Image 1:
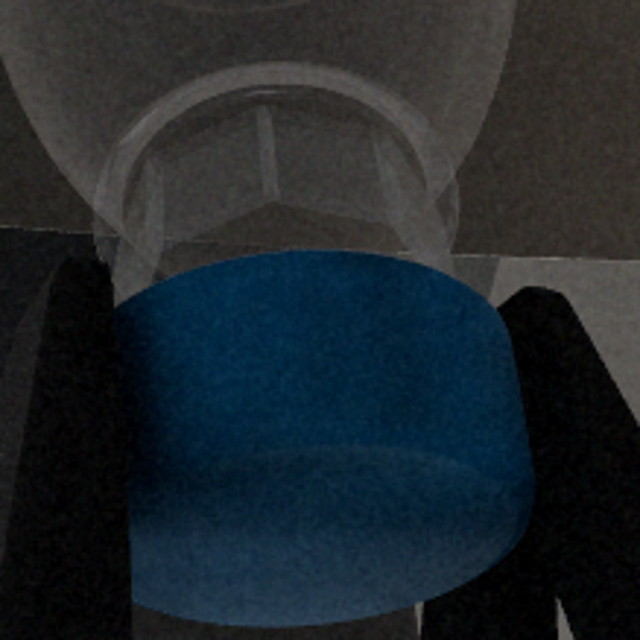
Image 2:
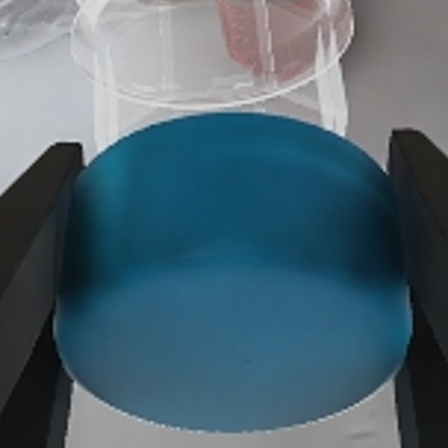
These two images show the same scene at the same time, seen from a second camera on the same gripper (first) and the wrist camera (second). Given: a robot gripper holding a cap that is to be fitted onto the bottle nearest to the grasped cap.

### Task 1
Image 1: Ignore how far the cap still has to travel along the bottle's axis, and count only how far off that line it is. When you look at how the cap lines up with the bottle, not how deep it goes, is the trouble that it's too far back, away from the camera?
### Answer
No
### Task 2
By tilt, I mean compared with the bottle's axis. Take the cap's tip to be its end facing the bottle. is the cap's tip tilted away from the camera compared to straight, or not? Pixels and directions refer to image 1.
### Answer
no
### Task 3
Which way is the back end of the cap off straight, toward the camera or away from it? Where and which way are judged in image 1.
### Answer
Away from the camera, by 13°.
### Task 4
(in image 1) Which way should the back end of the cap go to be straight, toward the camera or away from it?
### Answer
Toward the camera, by 13°.
